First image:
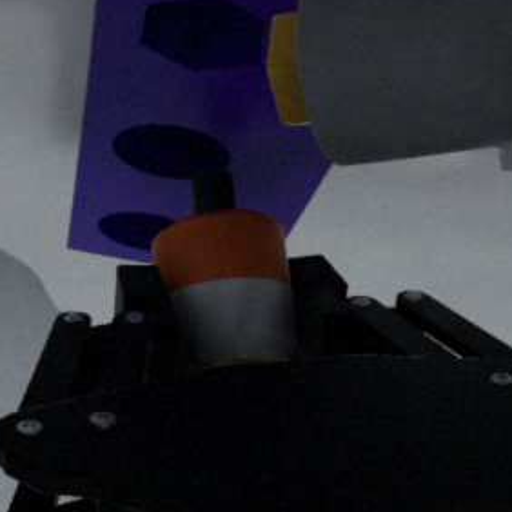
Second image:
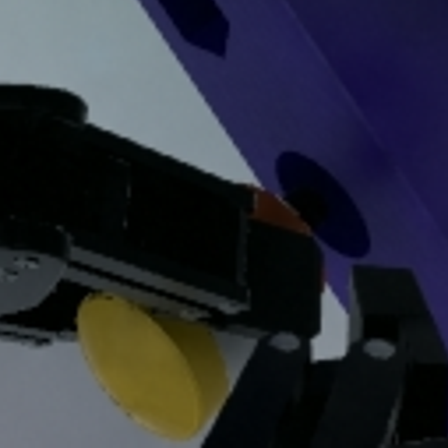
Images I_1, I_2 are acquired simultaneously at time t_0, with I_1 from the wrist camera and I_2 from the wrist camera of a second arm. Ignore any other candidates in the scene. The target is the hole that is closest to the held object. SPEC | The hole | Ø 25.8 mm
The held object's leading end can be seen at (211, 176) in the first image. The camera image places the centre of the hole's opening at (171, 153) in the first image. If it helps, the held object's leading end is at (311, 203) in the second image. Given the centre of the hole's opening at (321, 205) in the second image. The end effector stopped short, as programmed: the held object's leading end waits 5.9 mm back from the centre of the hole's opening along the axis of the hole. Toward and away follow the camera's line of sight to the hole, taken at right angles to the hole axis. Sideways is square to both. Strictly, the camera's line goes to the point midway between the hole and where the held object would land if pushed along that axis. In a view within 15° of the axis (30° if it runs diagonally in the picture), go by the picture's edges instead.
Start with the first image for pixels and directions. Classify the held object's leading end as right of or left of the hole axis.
Right
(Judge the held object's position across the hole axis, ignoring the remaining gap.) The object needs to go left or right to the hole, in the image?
Left
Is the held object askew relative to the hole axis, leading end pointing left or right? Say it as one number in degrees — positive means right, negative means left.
-13
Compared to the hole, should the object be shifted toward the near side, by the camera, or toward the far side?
Toward the far side, 3 mm.
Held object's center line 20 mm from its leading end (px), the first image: (220, 264)
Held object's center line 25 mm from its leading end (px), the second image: (232, 278)
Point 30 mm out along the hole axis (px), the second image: (214, 298)
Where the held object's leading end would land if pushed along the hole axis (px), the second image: (332, 185)
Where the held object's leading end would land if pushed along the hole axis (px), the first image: (214, 151)
